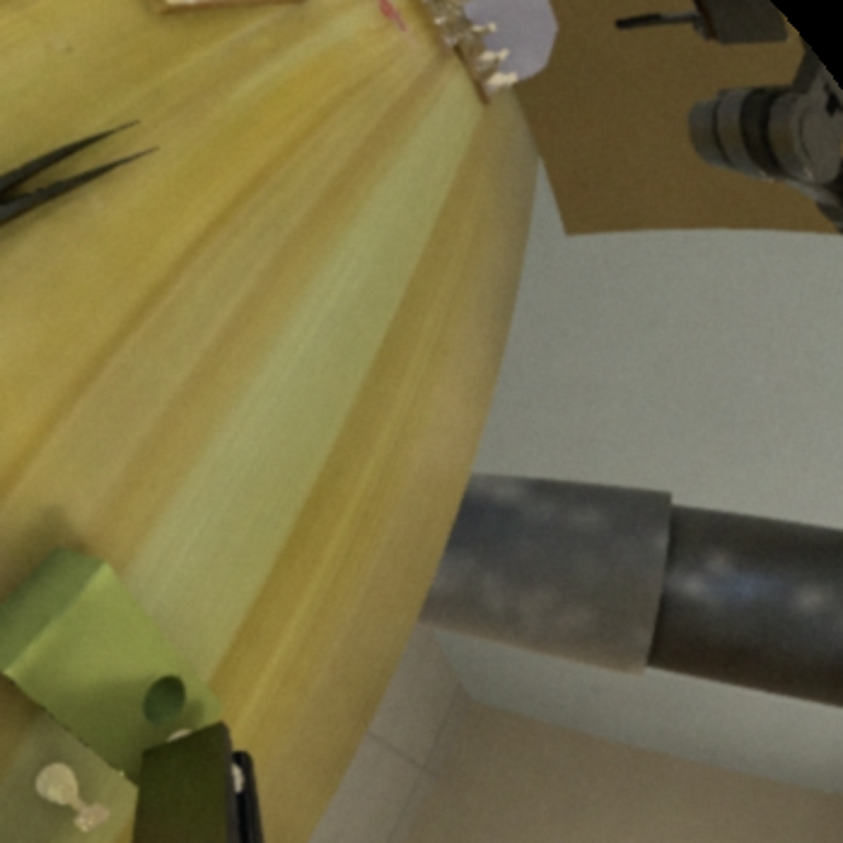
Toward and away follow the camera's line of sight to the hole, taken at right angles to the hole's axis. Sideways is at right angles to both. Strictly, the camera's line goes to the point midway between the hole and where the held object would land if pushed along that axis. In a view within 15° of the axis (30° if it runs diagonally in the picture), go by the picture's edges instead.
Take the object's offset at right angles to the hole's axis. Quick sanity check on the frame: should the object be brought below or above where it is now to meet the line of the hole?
Above
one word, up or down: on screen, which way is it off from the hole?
down
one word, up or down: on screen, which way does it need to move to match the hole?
up
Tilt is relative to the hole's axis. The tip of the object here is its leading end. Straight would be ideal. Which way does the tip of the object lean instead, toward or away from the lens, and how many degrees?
Away from the lens, 8°
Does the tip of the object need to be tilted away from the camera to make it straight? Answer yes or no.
no
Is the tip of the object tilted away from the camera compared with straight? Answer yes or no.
yes
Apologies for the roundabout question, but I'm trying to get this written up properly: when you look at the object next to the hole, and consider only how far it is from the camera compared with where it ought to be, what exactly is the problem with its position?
It's too far from the camera
